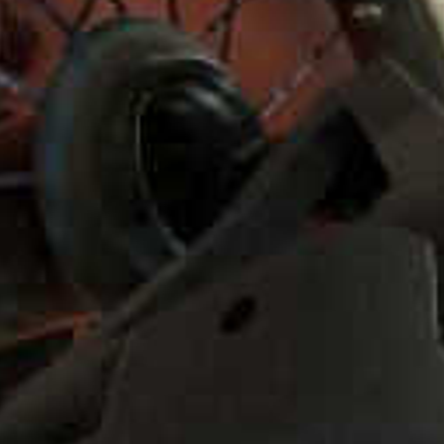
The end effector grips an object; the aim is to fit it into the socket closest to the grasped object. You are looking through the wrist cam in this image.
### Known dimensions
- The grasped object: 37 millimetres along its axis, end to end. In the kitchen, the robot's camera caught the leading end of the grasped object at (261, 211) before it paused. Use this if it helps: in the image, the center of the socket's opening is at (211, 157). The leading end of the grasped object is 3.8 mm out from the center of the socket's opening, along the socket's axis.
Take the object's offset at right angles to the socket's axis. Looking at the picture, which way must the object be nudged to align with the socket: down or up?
Up
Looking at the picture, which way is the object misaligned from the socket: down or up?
Down
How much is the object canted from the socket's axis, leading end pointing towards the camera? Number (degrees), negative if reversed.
-9
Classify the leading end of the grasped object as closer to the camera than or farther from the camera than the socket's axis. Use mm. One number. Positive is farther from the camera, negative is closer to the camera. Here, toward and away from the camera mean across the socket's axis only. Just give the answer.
4
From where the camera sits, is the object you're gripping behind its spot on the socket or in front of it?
Behind
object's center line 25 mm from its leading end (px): (370, 184)
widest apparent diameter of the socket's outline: 200 px
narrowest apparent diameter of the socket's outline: 124 px
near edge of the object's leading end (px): (213, 229)
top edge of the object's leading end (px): (244, 146)
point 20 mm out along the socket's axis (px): (304, 123)
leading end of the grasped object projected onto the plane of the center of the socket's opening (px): (244, 216)
